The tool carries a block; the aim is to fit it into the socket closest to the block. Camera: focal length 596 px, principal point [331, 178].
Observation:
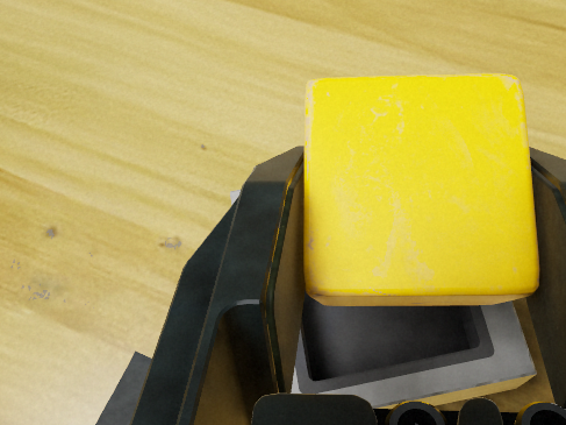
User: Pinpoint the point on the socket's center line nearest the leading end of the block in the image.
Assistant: [377, 249]
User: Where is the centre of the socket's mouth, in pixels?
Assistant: [376, 281]
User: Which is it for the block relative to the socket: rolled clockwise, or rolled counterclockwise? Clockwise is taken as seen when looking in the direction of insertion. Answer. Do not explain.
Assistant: Clockwise
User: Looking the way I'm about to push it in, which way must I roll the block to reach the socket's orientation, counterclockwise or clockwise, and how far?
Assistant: Counterclockwise, 11°.
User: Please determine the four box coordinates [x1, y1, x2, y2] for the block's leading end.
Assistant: [320, 138, 495, 306]
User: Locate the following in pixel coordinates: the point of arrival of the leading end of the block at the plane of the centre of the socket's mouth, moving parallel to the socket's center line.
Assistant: [399, 255]
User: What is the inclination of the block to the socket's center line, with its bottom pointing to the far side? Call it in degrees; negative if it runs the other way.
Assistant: 13
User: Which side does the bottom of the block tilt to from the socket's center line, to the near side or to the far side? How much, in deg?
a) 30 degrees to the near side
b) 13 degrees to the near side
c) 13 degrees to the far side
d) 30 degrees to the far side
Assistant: c
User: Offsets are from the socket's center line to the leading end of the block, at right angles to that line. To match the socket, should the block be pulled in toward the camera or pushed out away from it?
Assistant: Pulled in
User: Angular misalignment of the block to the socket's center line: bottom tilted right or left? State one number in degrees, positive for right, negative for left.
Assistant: -1
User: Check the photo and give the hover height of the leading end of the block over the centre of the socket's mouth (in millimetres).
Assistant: 23.9
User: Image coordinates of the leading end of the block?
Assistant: [404, 220]
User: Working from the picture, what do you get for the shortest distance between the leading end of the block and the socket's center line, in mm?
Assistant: 9.9
